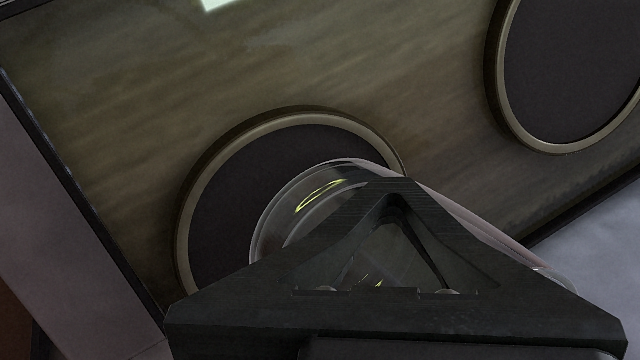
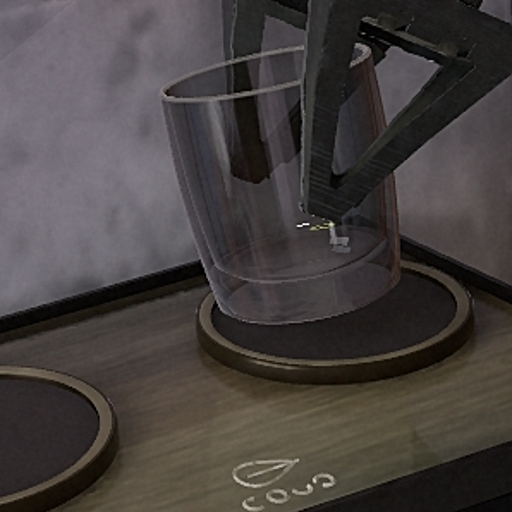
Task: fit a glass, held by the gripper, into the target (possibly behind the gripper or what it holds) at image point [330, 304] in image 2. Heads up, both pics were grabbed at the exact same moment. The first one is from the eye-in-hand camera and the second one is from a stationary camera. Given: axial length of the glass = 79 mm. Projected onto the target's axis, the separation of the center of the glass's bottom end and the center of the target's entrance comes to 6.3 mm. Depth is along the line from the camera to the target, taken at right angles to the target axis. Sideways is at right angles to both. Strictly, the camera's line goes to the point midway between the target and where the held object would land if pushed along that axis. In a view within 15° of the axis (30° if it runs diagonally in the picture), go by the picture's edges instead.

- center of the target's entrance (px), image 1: (302, 234)
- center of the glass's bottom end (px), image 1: (328, 236)
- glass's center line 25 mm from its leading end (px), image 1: (366, 273)
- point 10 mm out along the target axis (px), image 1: (313, 246)
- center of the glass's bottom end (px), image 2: (308, 291)
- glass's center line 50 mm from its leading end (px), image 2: (279, 152)
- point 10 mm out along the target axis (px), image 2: (328, 278)
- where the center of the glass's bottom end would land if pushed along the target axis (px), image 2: (310, 308)
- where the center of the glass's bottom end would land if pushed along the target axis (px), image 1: (321, 228)

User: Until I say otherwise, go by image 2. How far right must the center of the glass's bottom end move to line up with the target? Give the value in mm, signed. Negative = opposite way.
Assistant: 7

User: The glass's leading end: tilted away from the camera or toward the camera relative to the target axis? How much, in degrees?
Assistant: toward, 5°

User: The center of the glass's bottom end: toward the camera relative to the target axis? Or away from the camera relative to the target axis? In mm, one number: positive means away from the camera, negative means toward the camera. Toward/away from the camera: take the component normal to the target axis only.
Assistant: -2

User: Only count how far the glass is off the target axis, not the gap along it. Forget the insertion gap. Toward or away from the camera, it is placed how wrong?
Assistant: Too much toward the camera

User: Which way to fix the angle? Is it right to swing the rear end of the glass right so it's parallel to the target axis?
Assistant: yes

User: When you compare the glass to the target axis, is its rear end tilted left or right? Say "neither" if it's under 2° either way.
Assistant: left

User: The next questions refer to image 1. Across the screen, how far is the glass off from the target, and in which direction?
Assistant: 6 mm to the right

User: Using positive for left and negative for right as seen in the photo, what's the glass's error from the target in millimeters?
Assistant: -6 mm
